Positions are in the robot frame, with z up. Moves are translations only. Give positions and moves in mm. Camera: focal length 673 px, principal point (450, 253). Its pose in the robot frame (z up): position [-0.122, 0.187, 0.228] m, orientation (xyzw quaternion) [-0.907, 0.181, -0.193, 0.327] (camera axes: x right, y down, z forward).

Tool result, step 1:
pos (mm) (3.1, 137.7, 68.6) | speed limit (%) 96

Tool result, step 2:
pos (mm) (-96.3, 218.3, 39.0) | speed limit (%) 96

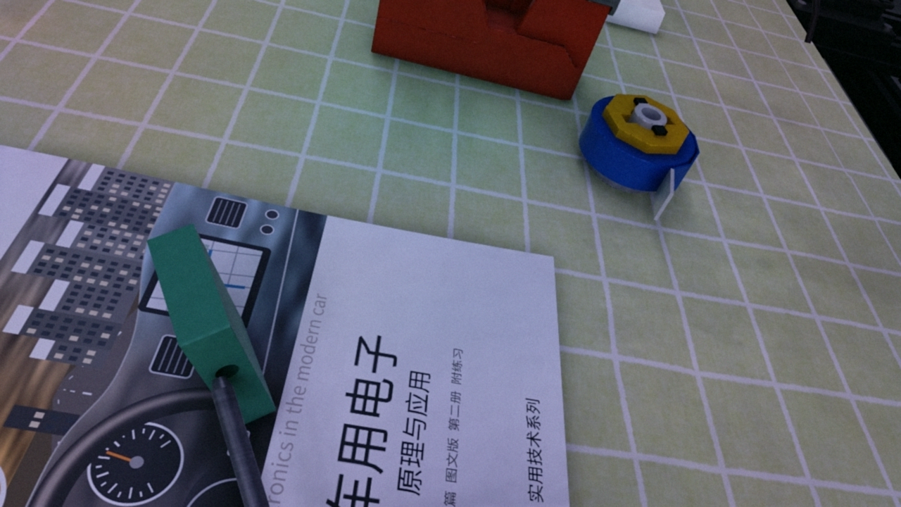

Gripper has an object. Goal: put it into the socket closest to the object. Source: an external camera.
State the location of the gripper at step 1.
(3.1, 137.7, 68.6)
